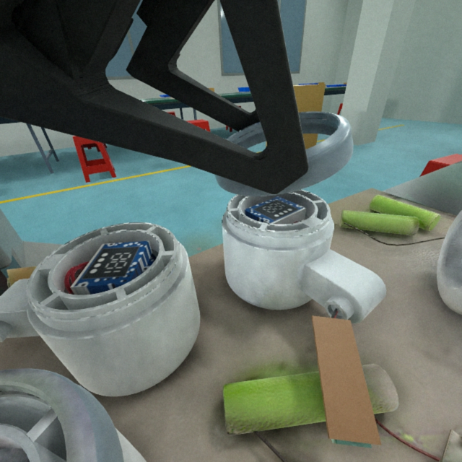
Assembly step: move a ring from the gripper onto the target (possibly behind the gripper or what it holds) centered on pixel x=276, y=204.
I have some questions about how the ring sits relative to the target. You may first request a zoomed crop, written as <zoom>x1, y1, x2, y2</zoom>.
<zoom>220, 100, 440, 320</zoom>
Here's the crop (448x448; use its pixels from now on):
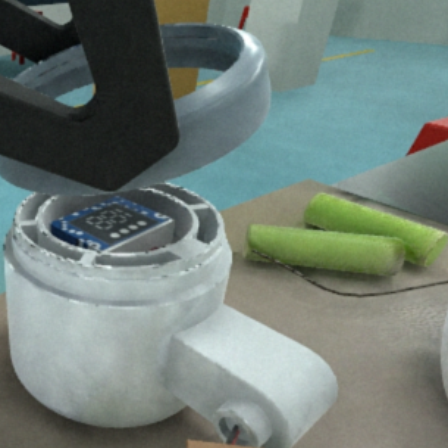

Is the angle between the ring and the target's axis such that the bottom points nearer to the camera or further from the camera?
Further

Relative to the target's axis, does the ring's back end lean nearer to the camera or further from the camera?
Nearer

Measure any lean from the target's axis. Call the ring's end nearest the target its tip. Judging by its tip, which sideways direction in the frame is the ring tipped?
Right

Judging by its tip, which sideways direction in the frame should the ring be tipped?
Left

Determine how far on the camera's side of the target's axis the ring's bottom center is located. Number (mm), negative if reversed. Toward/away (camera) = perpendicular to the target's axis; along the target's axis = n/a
1
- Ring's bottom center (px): (118, 121)
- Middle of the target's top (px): (114, 213)
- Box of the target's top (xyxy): [14, 174, 223, 268]
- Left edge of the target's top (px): (14, 208)
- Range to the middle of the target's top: 11.8 cm
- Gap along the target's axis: 23 mm
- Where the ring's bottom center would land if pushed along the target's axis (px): (112, 214)
